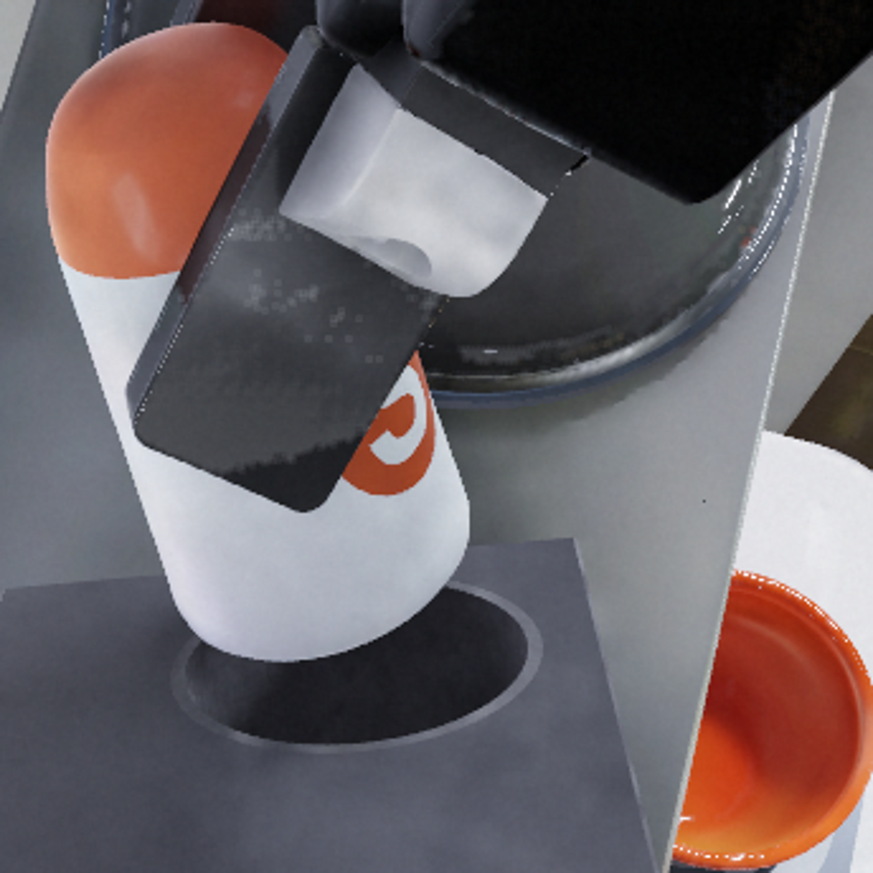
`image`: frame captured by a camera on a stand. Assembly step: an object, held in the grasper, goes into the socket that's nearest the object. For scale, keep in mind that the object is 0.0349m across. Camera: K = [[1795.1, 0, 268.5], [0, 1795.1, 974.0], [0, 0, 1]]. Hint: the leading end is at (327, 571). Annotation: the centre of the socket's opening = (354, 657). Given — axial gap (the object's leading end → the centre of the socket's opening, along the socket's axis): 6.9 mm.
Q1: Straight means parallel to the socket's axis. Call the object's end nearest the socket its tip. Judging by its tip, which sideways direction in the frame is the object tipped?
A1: Right

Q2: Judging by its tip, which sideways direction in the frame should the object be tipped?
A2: Left

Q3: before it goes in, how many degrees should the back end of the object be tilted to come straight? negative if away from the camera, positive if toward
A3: -11.4°

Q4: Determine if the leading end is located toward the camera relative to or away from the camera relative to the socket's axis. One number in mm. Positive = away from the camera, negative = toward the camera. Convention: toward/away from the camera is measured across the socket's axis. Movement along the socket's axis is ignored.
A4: 8.3

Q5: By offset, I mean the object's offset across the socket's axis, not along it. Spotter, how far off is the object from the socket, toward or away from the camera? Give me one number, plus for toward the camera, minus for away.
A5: -8.3 mm

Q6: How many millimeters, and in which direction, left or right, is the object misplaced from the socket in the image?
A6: 2.2 mm, left

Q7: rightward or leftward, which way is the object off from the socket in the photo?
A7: leftward

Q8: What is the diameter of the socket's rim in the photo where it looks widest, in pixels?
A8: 344 px

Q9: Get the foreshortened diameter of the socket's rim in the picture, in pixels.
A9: 160 px

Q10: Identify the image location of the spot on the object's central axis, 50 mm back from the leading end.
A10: (184, 157)

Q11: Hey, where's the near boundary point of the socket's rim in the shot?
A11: (363, 742)

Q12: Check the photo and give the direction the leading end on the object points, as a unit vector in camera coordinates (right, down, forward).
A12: [0.29, 0.63, 0.72]

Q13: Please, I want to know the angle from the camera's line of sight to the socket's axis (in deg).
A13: 62.7°

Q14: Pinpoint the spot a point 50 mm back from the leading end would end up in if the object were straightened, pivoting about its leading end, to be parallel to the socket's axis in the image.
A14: (280, 101)

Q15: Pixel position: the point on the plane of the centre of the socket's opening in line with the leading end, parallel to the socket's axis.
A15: (332, 626)

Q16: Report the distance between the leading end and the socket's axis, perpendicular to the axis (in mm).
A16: 8.5 mm
